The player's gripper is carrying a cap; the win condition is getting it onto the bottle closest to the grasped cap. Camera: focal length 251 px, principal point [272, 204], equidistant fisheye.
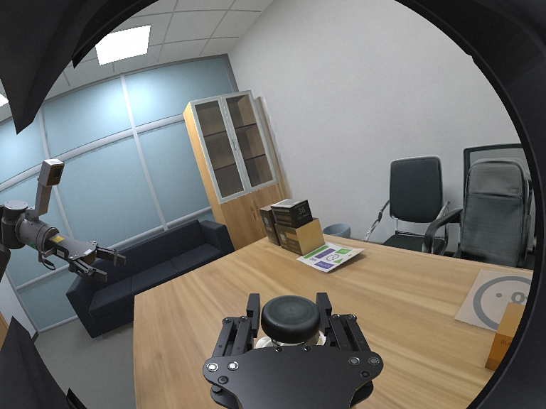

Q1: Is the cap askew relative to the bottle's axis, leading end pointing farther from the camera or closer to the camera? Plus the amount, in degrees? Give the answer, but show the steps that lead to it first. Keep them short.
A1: Leading end at [290, 323]
10 mm back along its center line: [291, 313]
If it were straight, that would be at [286, 313]
The difference has a component of 0.8 px closer to the camera
At about 0.84 px/mm, that's 0.8 / 0.84 = 1.0 mm
Its tail end leans asin(1.0 / 10) = 6° that way, so its leading end points farther from the camera
Answer: Farther, 6°
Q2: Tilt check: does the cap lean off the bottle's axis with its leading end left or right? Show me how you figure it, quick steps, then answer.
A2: Leading end at [290, 323]
10 mm back along its center line: [291, 313]
If it were straight, that would be at [286, 313]
The difference has a component of 4.5 px right
At about 1.46 px/mm, that's 4.5 / 1.46 = 3.1 mm
Its tail end leans asin(3.1 / 10) = 18° that way, so its leading end points left
Answer: Left
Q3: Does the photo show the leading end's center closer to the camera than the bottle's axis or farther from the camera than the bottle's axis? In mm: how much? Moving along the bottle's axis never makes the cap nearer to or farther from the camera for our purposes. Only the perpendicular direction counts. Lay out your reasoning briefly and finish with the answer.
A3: Leading end at [290, 323], bottle at [293, 330]
Gap along the axis ≈ 8.7 mm
Pushed straight on, it lands at [293, 332]
Its miss has a component of 1.5 px closer to the camera
Scale that way ≈ 0.86 px/mm
Offset = 1.5 / 0.86 = 1.7 mm
Answer: Closer, 1.7 mm
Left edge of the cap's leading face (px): [261, 326]
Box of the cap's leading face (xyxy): [260, 306, 319, 344]
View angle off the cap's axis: 48°
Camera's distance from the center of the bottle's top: 19.0 cm
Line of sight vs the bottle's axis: 50°
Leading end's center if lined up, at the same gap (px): [290, 322]
